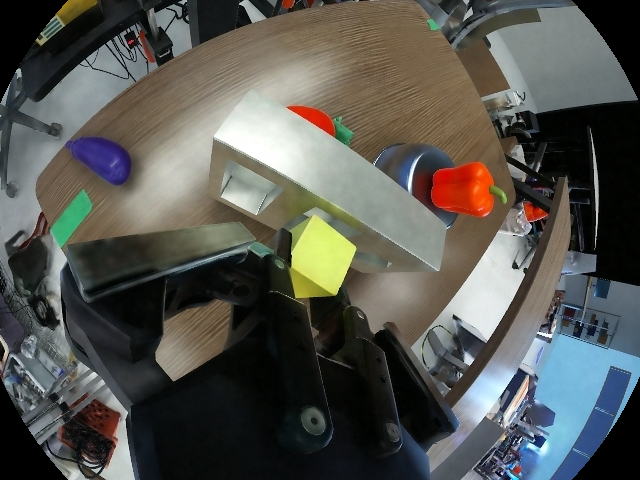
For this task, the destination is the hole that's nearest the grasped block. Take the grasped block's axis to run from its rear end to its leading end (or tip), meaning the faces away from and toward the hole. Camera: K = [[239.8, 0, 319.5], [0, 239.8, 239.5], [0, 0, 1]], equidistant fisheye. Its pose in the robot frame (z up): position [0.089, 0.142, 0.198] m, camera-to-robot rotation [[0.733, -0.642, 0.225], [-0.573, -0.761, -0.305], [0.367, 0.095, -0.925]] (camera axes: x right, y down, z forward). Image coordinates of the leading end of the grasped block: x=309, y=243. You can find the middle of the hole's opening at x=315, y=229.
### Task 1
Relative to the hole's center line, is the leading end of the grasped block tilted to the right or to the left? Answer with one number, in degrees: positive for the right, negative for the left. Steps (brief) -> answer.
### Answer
Leading end at x=309, y=243
20 mm back along its center line: x=294, y=271
If it were straight, that would be at x=297, y=274
The difference has a component of 3.7 px to the left
At about 1.73 px/mm, that's 3.7 / 1.73 = 2.1 mm
Its rear end leans asin(2.1 / 20) = 6° that way, so its leading end points to the right
Final answer: 6
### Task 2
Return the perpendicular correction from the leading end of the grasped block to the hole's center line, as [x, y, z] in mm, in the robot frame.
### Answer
[0.1, -1.4, -2.0]
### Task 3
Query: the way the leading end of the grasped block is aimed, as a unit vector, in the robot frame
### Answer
[0.90, 0.22, -0.36]
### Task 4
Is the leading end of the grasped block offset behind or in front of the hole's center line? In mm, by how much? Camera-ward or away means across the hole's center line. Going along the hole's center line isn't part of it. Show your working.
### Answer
Leading end at x=309, y=243, hole at x=315, y=229
Gap along the axis ≈ 10.4 mm
Pushed straight in, it lands at x=314, y=228
Its miss has a component of 1.2 px toward the viewer
Scale that way ≈ 0.52 px/mm
Offset = 1.2 / 0.52 = 2.3 mm
Final answer: 2.3 mm in front
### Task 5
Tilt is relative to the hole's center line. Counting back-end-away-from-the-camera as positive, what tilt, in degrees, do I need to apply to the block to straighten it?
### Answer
11 degrees
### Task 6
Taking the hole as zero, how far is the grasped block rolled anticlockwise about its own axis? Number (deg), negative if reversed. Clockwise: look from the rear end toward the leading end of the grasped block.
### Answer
0
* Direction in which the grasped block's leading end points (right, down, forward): [0.40, -0.79, 0.47]
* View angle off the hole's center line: 71°
